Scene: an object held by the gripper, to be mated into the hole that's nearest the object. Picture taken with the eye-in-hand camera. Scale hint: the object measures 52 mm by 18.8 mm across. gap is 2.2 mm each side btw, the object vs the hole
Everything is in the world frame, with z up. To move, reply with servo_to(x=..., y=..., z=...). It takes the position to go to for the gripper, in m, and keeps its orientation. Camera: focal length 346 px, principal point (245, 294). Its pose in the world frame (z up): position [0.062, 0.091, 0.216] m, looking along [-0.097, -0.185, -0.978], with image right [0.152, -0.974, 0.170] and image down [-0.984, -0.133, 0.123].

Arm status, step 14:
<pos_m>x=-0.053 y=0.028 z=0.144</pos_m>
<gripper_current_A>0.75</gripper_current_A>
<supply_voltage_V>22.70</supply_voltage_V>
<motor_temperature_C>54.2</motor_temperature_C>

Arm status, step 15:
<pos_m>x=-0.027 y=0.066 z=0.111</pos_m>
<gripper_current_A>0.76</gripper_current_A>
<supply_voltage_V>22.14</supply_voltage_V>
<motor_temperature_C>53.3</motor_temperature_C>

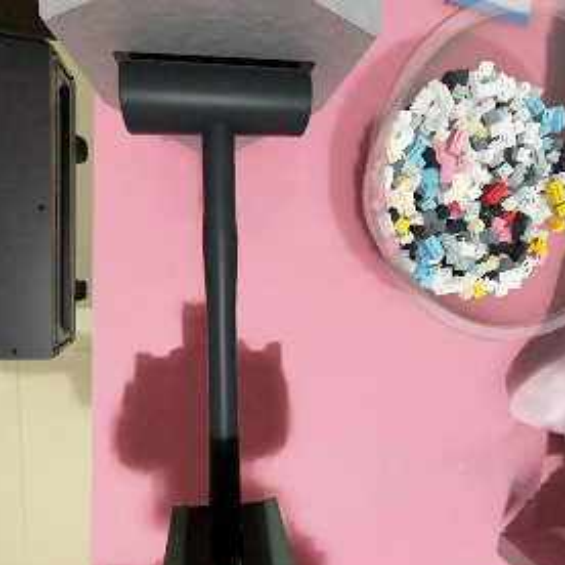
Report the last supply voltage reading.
22.14 V

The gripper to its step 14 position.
servo_to(x=-0.053, y=0.028, z=0.144)
